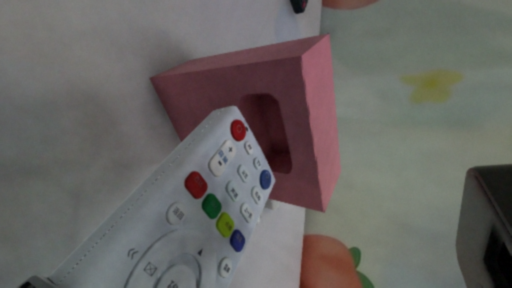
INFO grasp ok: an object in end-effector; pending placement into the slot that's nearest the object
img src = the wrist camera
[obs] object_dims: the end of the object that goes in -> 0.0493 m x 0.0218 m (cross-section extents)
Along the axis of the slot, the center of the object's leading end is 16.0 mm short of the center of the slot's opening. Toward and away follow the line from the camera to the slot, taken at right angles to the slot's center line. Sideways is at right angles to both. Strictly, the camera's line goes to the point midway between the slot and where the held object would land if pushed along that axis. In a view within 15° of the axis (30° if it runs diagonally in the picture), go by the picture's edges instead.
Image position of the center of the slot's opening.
[266, 137]

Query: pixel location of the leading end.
[247, 145]

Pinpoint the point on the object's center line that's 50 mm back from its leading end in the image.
[191, 230]

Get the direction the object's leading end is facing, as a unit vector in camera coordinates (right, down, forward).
[0.39, -0.62, 0.68]

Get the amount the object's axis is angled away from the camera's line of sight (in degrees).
49°

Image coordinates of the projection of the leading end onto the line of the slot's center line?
[252, 153]

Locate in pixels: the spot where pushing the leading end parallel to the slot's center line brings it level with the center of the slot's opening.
[261, 129]

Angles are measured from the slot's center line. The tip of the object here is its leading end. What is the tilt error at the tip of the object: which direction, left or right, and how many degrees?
Left, 7°

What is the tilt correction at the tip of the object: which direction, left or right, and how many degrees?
Right, 7°

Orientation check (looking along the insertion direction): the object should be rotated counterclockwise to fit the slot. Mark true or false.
False
